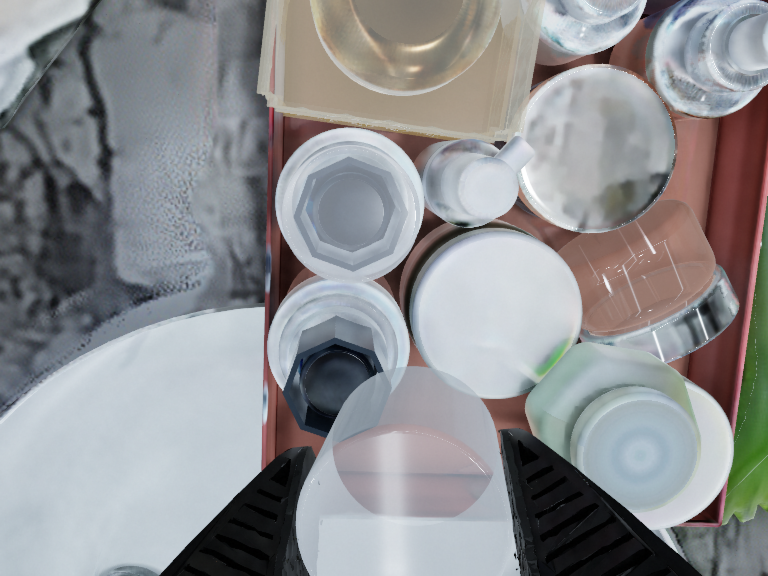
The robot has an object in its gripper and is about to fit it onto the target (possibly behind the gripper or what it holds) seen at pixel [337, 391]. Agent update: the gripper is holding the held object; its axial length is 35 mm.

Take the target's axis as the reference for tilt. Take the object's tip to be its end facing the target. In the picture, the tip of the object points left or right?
right
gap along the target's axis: 37.4 mm
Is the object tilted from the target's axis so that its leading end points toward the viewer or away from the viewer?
away
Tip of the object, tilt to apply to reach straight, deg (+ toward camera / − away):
3°
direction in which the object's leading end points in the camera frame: [0.09, -0.13, 0.99]
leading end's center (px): x=414, y=447
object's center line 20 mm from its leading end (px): x=408, y=489
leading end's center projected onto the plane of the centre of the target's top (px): x=399, y=386
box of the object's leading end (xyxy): [332, 366, 497, 525]
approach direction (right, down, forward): [-0.05, -0.18, 0.98]
